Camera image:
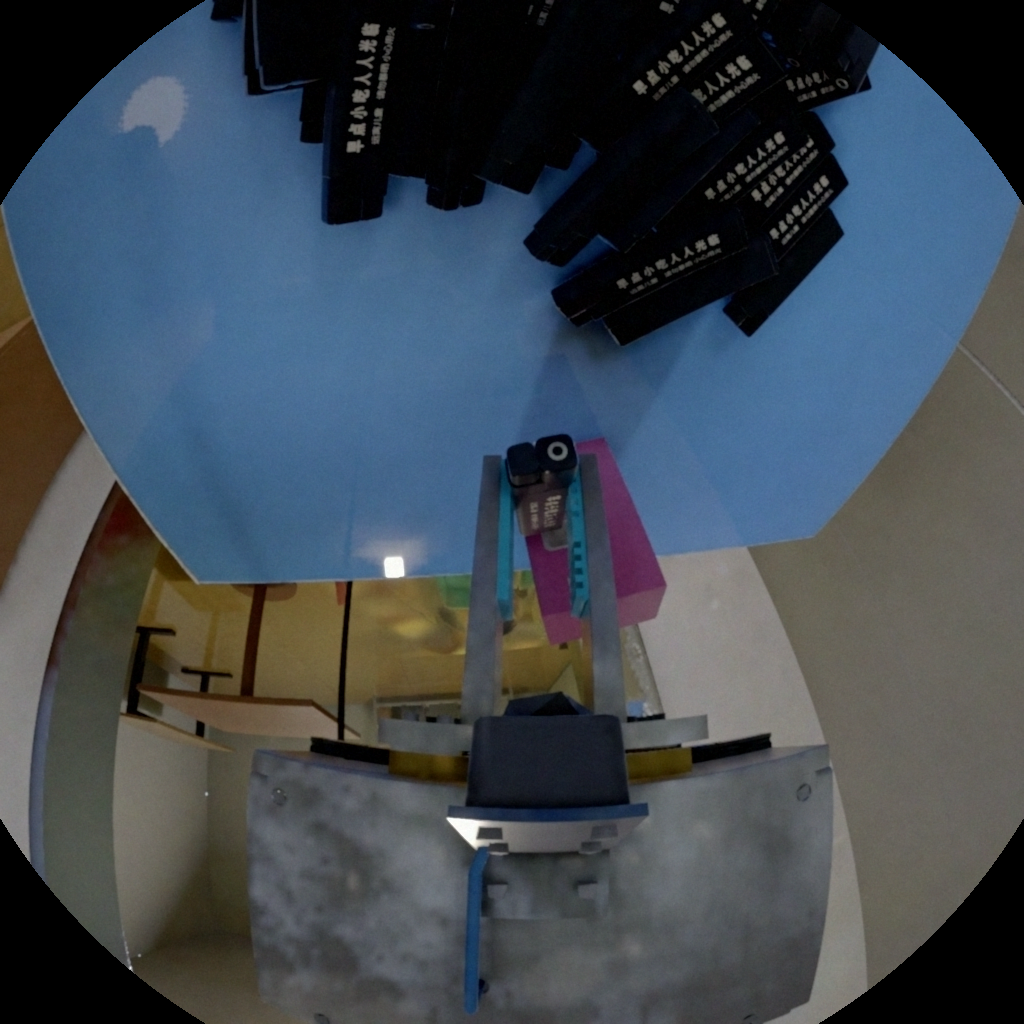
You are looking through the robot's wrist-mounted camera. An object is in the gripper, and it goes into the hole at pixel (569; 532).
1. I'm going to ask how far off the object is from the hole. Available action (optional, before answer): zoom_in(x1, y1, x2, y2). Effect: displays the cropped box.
zoom_in(410, 340, 640, 570)
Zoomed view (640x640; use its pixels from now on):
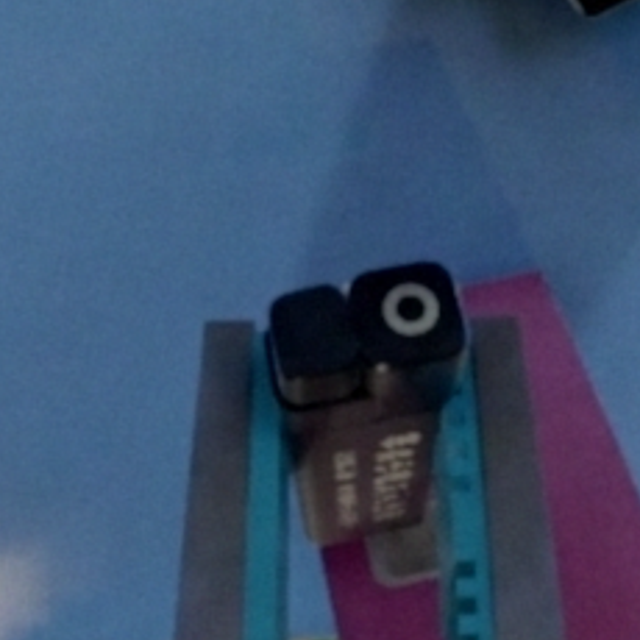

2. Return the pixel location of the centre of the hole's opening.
[443, 535]

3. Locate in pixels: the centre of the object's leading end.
[361, 505]

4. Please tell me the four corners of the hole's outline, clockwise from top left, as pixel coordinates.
[373, 521], [496, 491], [516, 550], [388, 581]

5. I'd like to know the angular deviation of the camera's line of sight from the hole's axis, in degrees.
34°

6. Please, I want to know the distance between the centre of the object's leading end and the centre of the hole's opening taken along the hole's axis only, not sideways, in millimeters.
4.8 mm

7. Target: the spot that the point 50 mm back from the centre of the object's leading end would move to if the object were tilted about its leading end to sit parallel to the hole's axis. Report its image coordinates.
[313, 284]

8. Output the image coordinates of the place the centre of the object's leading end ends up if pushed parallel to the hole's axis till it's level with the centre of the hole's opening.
[365, 522]

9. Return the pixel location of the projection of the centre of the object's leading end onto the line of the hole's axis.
[441, 519]

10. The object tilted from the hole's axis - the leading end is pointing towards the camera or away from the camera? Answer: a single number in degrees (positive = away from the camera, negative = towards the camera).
+22

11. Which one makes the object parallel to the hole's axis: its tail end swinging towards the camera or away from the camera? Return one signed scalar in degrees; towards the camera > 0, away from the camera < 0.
-22

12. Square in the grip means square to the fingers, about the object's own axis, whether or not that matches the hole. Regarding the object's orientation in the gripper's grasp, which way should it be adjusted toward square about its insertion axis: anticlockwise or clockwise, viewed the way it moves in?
Clockwise

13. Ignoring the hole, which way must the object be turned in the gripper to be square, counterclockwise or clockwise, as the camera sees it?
It must be turned clockwise in the gripper.

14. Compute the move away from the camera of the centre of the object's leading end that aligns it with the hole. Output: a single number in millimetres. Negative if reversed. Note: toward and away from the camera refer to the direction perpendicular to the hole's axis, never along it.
-5.2

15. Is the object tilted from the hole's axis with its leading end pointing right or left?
Left
